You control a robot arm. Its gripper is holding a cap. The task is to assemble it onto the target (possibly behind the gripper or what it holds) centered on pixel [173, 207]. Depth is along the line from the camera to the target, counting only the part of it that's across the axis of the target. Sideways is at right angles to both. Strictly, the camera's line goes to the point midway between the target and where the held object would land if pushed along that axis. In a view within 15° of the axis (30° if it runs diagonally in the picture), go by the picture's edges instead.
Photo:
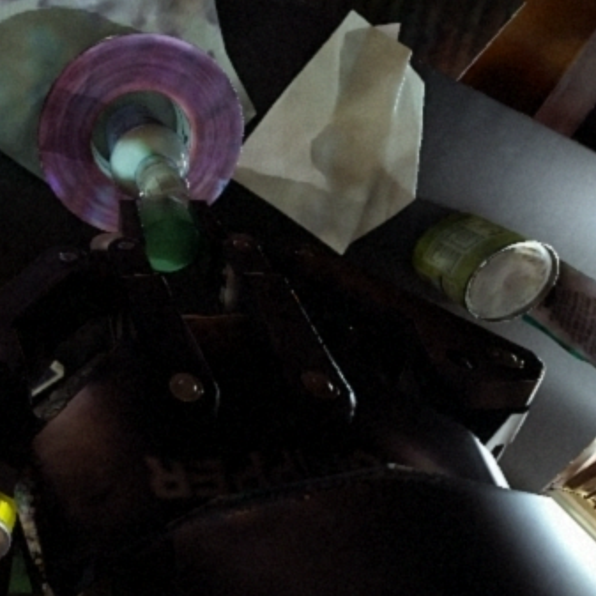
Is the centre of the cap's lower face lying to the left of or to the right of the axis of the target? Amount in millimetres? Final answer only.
8.1 mm left
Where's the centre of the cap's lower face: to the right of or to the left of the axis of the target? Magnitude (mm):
8.1 mm left
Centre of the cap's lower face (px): x=160, y=219
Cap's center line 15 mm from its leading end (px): x=166, y=236
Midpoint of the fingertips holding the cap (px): x=160, y=220
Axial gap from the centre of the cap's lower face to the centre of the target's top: 7.7 mm
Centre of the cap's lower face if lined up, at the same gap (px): x=177, y=214
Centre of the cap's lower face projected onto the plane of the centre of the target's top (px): x=156, y=212
